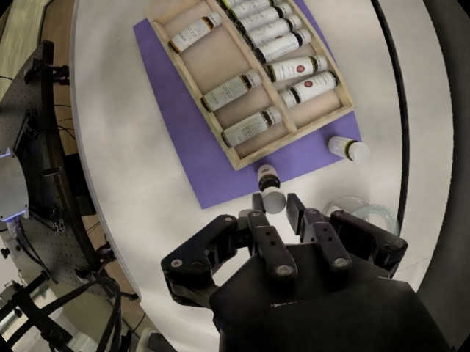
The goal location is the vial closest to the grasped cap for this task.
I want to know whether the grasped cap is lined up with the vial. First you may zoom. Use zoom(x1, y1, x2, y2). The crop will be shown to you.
zoom(230, 130, 330, 230)
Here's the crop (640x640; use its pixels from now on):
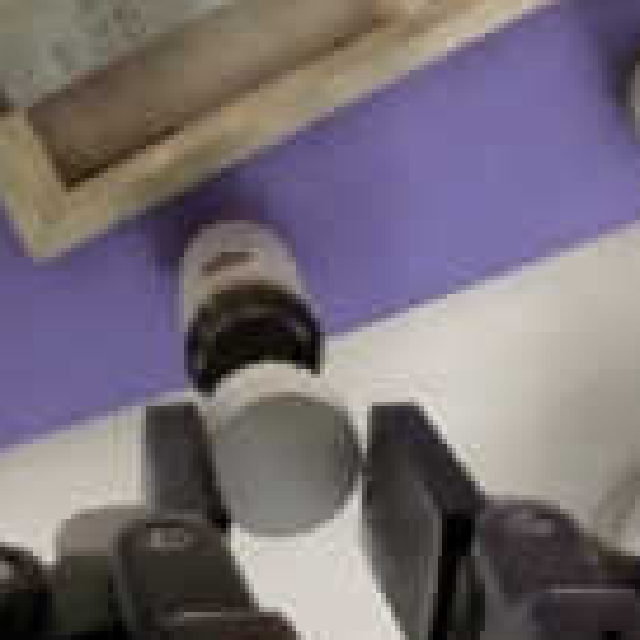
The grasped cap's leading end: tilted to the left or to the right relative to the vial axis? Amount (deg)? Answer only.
Left, 4.2 deg
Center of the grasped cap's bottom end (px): (269, 430)
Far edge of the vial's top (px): (269, 421)
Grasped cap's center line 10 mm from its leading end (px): (280, 457)
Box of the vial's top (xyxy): [202, 317, 313, 422]
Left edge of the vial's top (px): (202, 382)
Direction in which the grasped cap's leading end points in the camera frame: [0.02, -0.27, 0.96]
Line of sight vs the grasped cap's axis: 23.7 deg
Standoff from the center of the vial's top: 28 mm
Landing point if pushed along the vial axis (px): (256, 369)
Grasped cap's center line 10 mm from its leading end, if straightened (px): (275, 457)
